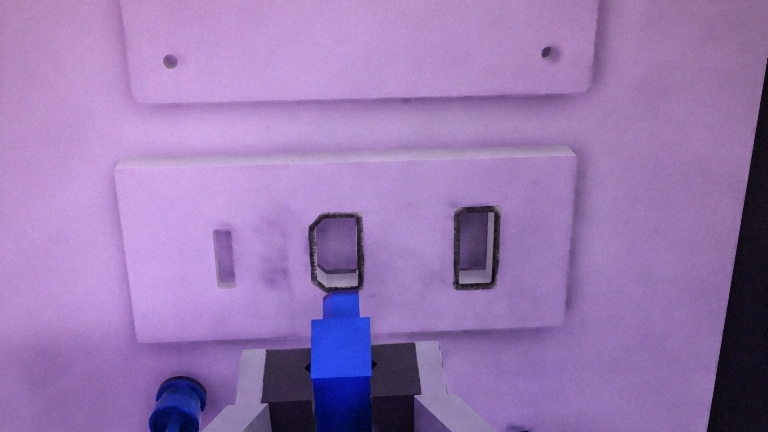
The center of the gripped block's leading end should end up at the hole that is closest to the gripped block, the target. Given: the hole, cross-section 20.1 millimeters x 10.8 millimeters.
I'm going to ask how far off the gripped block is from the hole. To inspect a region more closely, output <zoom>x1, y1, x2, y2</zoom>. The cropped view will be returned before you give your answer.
<zoom>210, 92, 550, 432</zoom>
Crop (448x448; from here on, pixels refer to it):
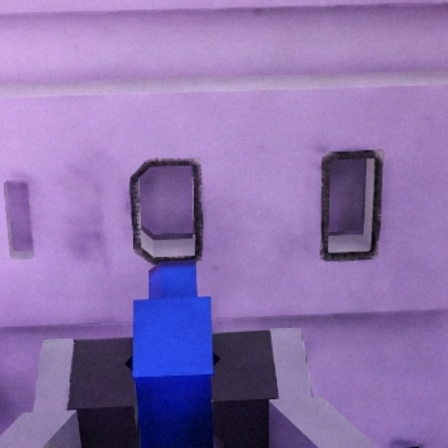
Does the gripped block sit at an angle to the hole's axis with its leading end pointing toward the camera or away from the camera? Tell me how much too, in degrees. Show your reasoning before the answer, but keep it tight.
If it were straight, the gripped block would be seen about 29° from end-on
It's seen about 47° from end-on
Its rear end leans 47 - 29 = 18° away from the camera, so its leading end points toward the camera
So: toward, 18°
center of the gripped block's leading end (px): x=173, y=294
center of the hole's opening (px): x=166, y=213
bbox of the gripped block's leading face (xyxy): [149, 259, 196, 326]
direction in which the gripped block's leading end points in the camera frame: [-0.05, -0.65, 0.76]
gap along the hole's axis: 33.0 mm
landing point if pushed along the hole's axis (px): x=170, y=213
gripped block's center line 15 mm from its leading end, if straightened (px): x=175, y=340
